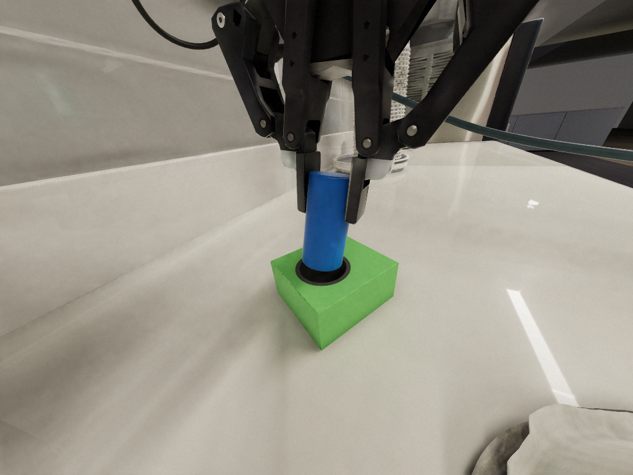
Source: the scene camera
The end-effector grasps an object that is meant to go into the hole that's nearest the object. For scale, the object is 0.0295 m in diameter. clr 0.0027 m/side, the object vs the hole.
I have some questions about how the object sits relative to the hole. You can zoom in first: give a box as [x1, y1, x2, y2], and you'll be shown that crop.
[220, 120, 420, 320]
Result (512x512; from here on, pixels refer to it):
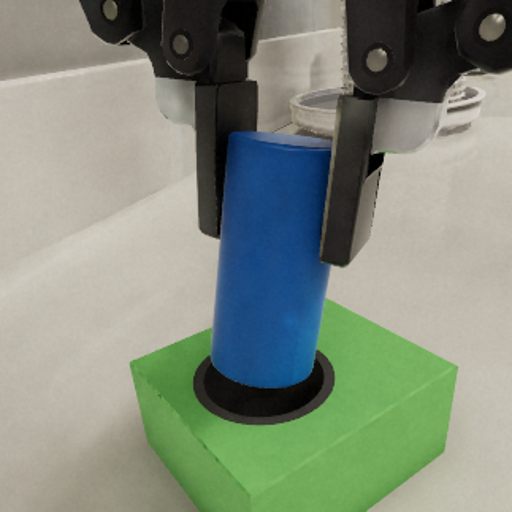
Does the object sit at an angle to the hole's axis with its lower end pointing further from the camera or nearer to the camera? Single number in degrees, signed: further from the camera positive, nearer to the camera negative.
-6
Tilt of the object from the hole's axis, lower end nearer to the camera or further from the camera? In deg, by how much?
6 deg nearer
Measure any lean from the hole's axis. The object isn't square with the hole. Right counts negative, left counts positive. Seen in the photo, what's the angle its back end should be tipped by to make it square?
10°
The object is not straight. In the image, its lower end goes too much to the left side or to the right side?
left
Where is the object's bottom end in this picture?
(261, 360)
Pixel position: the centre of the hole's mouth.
(263, 375)
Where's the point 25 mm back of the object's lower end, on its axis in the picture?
(272, 279)
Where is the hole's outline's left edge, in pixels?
(203, 379)
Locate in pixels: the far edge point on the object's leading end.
(258, 336)
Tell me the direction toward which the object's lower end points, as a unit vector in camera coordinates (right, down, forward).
[-0.10, 0.91, 0.40]
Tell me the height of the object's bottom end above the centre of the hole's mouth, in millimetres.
5.2
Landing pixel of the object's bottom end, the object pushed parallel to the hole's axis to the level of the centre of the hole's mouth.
(262, 375)
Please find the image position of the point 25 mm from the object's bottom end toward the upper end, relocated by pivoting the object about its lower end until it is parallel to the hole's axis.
(255, 283)
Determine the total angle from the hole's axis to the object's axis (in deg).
12
